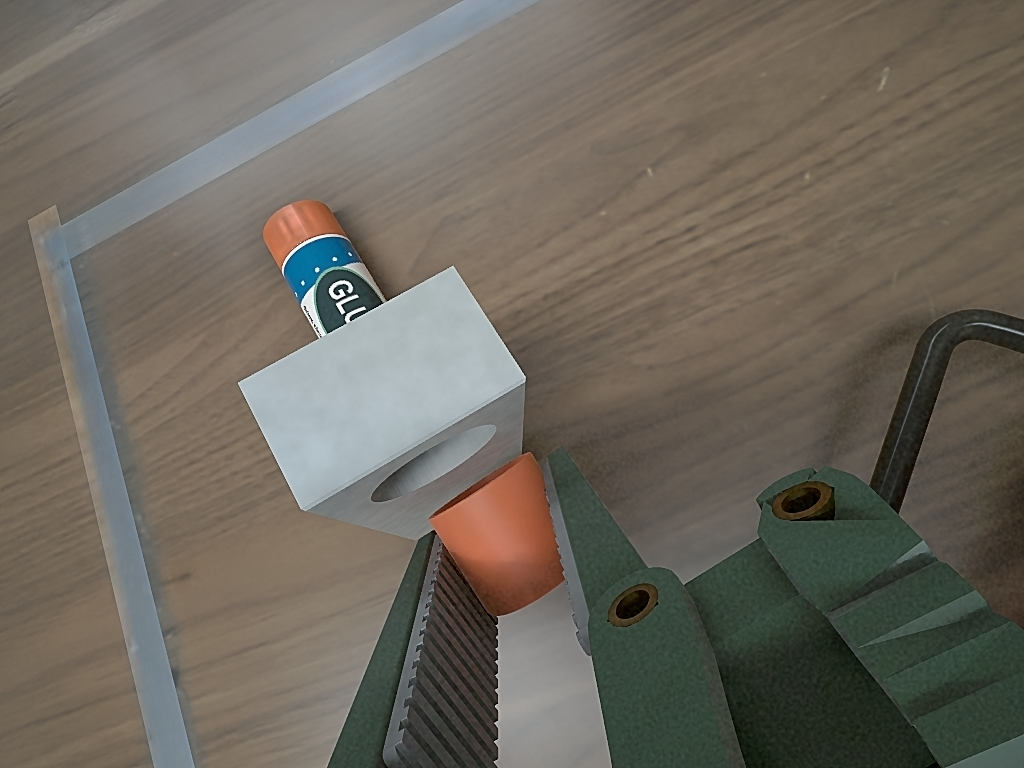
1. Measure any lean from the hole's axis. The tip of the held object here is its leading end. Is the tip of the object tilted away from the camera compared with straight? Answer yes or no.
no
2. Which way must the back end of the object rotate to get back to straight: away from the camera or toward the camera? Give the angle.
Toward the camera, 12°
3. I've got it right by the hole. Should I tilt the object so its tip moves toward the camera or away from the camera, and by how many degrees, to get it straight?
Tip away from the camera, 12°
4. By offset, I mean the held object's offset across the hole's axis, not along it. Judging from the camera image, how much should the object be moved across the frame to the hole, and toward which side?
6 mm toward the left
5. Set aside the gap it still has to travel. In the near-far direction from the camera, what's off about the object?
It's too far from the camera.
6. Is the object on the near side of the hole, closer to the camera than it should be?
No
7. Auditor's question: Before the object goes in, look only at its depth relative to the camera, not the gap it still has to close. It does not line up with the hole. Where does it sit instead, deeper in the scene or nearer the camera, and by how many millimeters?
Deeper in the scene, 18 mm
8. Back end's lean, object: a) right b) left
a
